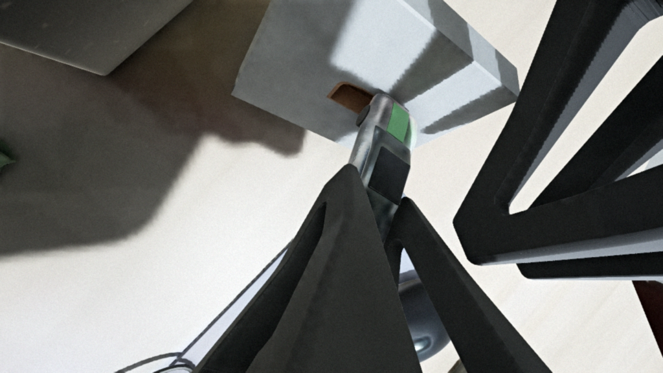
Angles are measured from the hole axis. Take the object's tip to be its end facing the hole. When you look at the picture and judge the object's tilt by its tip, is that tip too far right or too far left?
The tip is too far right.

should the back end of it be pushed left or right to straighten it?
right

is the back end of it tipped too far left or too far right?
left

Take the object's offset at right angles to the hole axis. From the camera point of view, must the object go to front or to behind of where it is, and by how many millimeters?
To behind, 1 mm

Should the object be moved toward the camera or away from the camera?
away from the camera

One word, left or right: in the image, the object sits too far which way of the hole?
right

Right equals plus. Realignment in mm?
-14 mm
